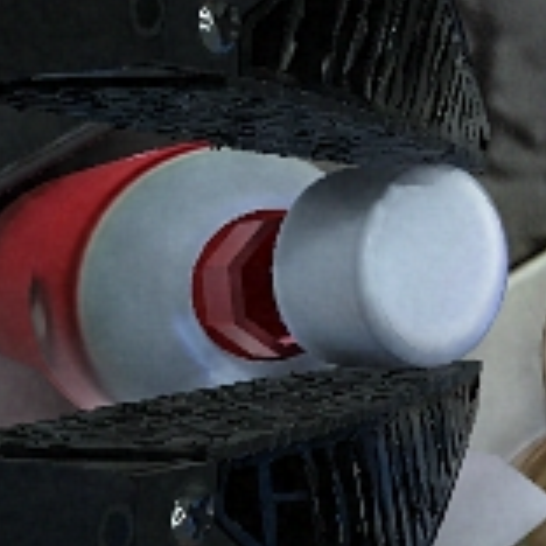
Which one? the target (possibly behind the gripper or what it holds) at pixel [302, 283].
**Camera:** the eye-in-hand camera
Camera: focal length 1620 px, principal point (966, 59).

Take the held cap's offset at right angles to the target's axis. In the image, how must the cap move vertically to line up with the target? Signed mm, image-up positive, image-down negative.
-1.7 mm
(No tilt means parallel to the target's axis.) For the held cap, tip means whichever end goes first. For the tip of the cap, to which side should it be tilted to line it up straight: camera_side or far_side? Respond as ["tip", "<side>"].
["tip", "far_side"]
